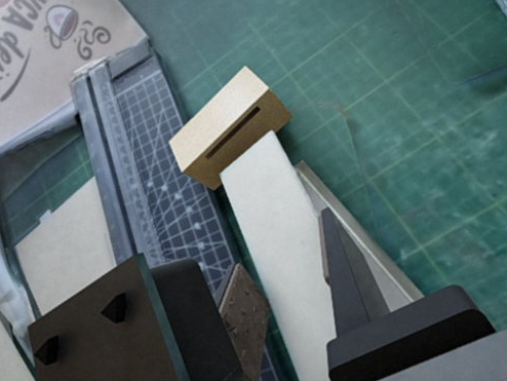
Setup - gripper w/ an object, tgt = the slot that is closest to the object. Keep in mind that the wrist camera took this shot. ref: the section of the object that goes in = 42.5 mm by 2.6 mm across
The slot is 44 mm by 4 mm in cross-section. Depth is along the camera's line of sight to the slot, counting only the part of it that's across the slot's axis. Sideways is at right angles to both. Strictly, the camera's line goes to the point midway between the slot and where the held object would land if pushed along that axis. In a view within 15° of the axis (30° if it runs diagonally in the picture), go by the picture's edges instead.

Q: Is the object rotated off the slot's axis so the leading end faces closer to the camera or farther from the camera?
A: closer

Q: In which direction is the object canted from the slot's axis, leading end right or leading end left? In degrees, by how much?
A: right, 9°

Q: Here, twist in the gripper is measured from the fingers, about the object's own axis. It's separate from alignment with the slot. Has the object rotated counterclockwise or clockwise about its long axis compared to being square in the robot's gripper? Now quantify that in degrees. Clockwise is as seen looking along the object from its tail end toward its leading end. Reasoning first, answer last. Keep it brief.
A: Across its leading end, its midline runs from [220, 174] to [271, 129]
Square in the fingers, that would run from [215, 172] to [275, 131]
So it's rolled about 11° counterclockwise
So: counterclockwise, 11°

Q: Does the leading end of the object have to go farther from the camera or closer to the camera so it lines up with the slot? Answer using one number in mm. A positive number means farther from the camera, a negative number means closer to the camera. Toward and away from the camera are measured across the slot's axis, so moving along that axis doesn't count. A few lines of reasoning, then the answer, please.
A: Leading end at [244, 152], slot at [232, 133]
Gap along the axis ≈ 16.2 mm
Pushed straight in, it lands at [233, 137]
Its miss has a component of 3.9 px farther from the camera
Scale that way ≈ 1.25 px/mm
Offset = 3.9 / 1.25 = 3.1 mm
So: -3.1

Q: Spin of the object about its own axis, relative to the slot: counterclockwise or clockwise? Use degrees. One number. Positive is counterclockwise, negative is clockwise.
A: 12

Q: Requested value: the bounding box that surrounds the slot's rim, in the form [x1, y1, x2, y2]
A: [204, 105, 260, 159]

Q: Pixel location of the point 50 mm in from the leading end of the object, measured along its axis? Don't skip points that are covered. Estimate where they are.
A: [281, 234]

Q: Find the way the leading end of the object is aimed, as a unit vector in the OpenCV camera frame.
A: [-0.35, -0.75, 0.56]
